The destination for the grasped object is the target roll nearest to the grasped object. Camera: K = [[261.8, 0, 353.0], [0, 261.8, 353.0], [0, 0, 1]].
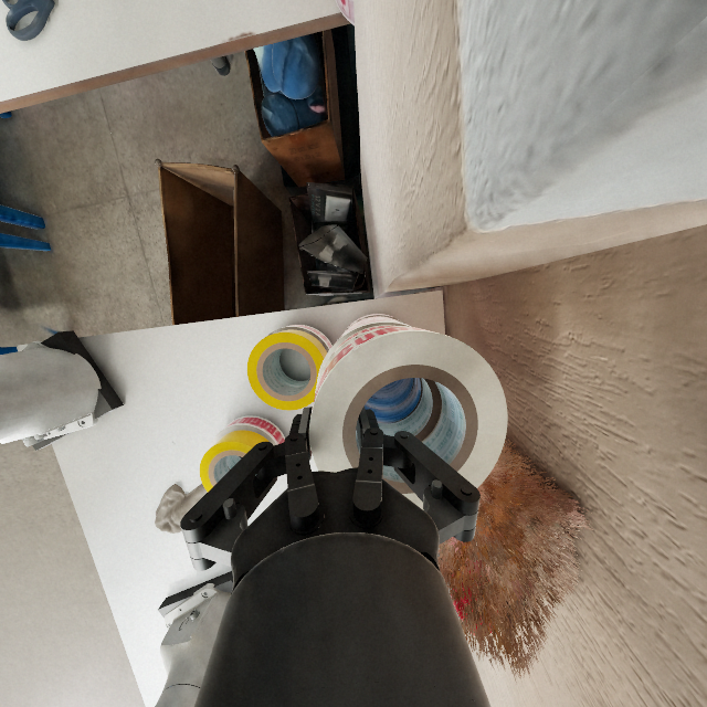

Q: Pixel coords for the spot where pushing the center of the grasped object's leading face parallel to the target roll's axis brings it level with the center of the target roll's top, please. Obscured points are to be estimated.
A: [394, 400]
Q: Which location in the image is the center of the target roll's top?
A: [389, 404]
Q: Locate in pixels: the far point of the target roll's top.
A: [406, 471]
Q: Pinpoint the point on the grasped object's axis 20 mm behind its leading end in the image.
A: [403, 419]
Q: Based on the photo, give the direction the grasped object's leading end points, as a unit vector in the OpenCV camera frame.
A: [-0.08, -0.18, 0.98]
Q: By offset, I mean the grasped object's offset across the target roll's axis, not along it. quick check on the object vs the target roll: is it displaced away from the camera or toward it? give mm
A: toward the camera, 2.5 mm
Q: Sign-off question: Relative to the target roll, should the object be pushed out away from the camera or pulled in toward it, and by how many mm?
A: Out away from the camera, 2.5 mm
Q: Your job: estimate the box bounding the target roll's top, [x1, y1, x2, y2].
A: [314, 329, 466, 472]
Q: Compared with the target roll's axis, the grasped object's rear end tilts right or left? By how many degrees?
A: 7° right
